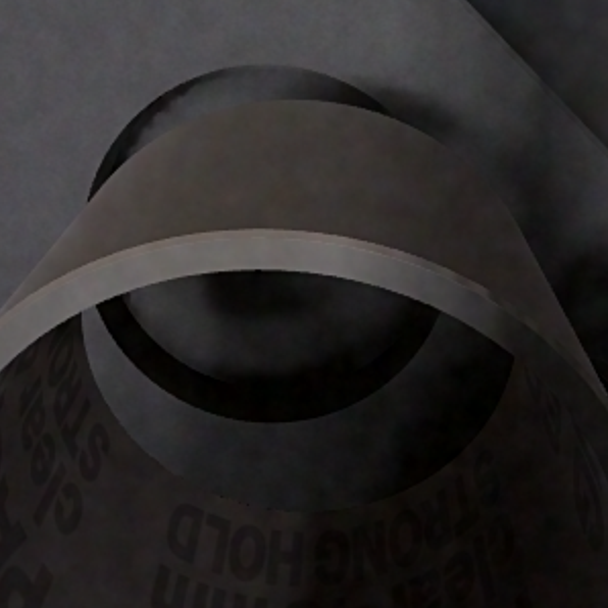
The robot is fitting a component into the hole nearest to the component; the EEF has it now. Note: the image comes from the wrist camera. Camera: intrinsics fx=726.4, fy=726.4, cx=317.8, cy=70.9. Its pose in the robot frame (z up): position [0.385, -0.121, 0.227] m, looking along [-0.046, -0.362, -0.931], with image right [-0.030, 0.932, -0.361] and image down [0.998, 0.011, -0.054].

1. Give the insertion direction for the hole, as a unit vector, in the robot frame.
[-0.16, -0.33, -0.93]
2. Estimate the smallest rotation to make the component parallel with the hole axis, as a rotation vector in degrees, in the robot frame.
[0, -7, 2]
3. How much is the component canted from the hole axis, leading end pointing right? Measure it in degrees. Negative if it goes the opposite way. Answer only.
-1
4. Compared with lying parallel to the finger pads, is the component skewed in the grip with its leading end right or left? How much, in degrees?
2° right
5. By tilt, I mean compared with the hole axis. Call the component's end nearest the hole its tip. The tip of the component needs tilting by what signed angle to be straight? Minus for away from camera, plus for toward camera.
-7°
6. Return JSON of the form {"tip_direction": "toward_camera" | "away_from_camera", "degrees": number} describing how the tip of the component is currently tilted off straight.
{"tip_direction": "toward_camera", "degrees": 7}
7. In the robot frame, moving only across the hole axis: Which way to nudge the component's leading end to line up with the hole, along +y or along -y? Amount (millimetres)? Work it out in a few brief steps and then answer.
Move right ≈ -9.5 mm, along [0.18, 0.92, -0.36]
Move farther from the camera ≈ 1.8 mm, along [0.97, -0.22, -0.09]
y: -9.5 × 0.92 + 1.8 × -0.22 = -9.1 mm
So: 9.1 mm -y
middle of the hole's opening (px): (266, 248)
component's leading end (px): (298, 330)
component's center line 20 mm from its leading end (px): (290, 408)
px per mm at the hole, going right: 4.4
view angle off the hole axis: 21°
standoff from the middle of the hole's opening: 39.6 mm
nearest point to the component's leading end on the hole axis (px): (243, 328)
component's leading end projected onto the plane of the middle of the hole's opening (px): (308, 250)
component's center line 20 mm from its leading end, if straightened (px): (289, 393)
